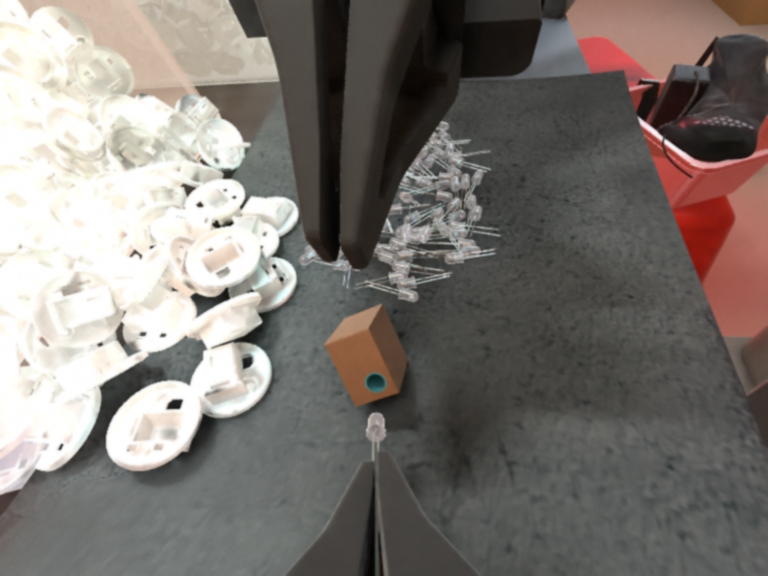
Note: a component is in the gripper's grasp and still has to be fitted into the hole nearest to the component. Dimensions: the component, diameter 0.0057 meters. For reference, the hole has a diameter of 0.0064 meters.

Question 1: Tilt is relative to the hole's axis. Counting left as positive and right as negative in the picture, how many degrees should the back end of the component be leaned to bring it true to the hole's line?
9°

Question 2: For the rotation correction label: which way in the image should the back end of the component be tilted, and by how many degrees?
Left, 9°

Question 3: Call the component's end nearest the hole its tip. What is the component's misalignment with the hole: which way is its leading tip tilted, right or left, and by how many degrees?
Left, 9 degrees

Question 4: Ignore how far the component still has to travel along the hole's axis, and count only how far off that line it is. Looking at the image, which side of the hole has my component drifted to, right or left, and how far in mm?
Right, 3.9 mm

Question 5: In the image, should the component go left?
Yes

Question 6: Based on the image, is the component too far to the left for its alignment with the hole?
No

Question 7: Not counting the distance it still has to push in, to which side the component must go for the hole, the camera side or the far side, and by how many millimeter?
To the camera side, 2.4 mm.
